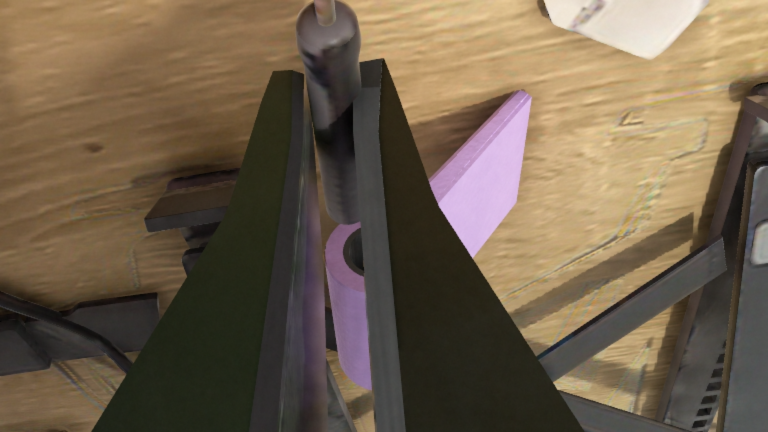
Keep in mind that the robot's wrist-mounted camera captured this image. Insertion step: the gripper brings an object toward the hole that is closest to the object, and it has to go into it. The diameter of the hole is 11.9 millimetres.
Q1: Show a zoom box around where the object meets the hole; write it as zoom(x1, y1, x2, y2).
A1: zoom(240, 60, 540, 360)
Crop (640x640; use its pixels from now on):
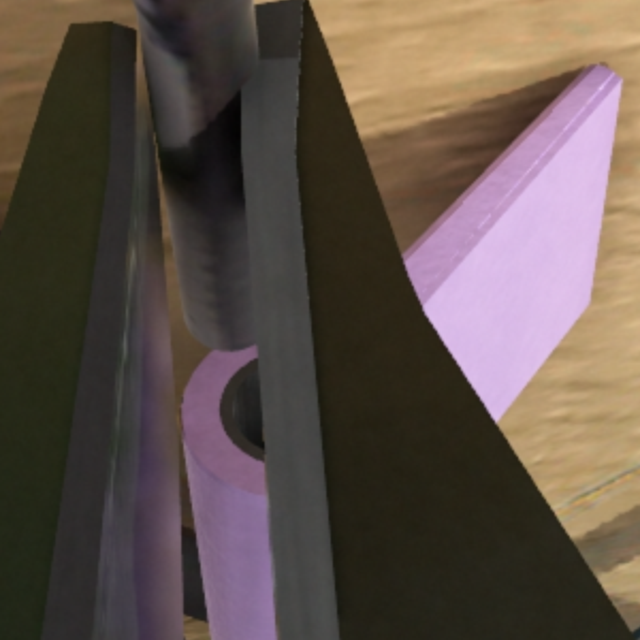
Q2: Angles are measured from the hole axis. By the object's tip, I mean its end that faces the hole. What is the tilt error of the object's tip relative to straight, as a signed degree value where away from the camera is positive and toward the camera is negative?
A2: +19°
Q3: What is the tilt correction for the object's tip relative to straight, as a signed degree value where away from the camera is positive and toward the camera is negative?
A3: -19°
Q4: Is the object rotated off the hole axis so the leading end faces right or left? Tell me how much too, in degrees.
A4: 0°
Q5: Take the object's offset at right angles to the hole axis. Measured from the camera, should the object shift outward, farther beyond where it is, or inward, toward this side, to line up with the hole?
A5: Outward
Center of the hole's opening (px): [294, 406]
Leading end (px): [230, 312]
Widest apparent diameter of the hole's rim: 123 px
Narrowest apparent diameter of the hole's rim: 96 px
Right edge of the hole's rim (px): [355, 401]
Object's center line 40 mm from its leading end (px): [204, 77]
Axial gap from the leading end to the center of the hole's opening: 18.2 mm
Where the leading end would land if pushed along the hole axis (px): [242, 438]
